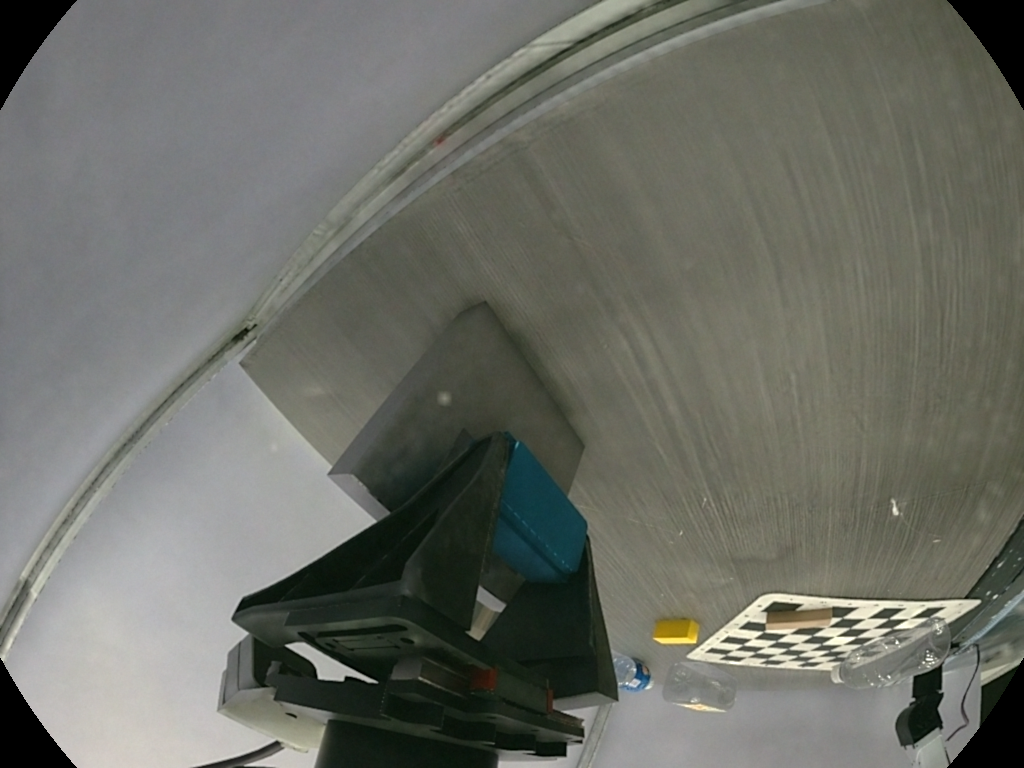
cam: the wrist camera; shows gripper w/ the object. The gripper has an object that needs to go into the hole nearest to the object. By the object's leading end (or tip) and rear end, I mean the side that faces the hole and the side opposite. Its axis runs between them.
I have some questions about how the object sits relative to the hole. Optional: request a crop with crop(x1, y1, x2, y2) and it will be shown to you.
crop(300, 390, 560, 650)
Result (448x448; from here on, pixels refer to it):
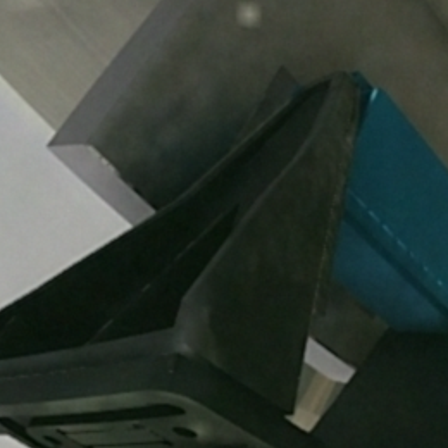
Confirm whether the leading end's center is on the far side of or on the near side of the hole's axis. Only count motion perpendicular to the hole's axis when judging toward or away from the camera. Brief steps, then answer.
Leading end at x=349, y=218, hole at x=329, y=201
Gap along the axis ≈ 9.9 mm
Pushed straight in, it lands at x=320, y=218
Its miss has a component of 8.8 px to the near side
Scale that way ≈ 2.7 px/mm
Offset = 8.8 / 2.7 = 3.3 mm
Answer: Near side
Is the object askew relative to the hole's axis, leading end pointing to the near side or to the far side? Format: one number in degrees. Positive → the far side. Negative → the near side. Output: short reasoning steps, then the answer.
If it were straight, the object would be seen about 48° from end-on
It's seen about 51° from end-on
Its rear end leans 51 - 48 = 3° to the far side, so its leading end points to the near side
Answer: -3
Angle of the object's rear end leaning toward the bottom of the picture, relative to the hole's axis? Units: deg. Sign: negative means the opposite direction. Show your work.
Leading end at x=349, y=218
20 mm back along its center line: x=417, y=211
If it were straight, that would be at x=415, y=219
The difference has a component of 7.5 px toward the top of the picture
At about 4.33 px/mm, that's 7.5 / 4.33 = 1.7 mm
Its rear end leans asin(1.7 / 20) = 5° that way, so its leading end points toward the bottom of the picture
Answer: -5
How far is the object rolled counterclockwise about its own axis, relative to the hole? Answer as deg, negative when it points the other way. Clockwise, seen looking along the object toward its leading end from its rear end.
0
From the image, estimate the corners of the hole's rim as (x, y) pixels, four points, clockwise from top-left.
x=281, y=63, x=416, y=217, x=373, y=320, x=212, y=175
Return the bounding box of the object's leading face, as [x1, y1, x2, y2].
[240, 86, 429, 334]
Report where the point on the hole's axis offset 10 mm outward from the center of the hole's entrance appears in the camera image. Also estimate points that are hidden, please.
x=358, y=201
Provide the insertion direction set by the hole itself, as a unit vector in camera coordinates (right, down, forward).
[-0.76, 0.20, 0.62]
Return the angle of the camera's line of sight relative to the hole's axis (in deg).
47
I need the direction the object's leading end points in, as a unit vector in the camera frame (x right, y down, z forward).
[-0.78, 0.28, 0.56]
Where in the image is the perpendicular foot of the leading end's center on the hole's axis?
x=358, y=201
